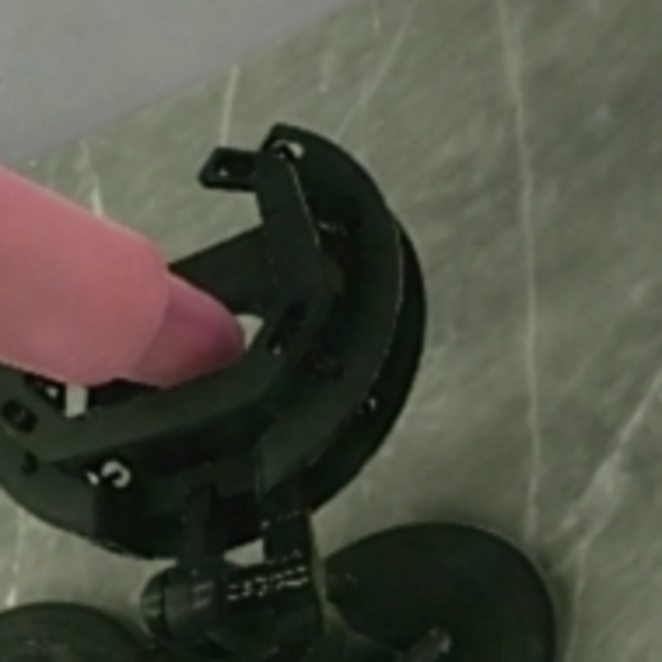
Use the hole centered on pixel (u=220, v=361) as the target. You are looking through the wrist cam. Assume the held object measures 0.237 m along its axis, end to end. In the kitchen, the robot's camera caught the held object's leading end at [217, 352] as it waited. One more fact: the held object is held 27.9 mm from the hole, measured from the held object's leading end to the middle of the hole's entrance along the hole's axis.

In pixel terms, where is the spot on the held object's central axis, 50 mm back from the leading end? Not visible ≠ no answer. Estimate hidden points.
[56, 289]
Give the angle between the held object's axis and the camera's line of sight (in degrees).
42°
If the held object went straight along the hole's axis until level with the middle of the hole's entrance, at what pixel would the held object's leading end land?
[260, 393]
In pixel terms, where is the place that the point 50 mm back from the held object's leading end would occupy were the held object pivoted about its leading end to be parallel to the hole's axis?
[114, 254]
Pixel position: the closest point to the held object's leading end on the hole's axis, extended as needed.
[175, 318]
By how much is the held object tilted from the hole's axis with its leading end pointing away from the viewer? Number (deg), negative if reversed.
-7
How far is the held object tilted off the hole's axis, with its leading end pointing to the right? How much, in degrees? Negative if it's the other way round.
+14
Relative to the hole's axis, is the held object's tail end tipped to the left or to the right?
Left
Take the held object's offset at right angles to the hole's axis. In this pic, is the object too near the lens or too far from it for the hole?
Too near
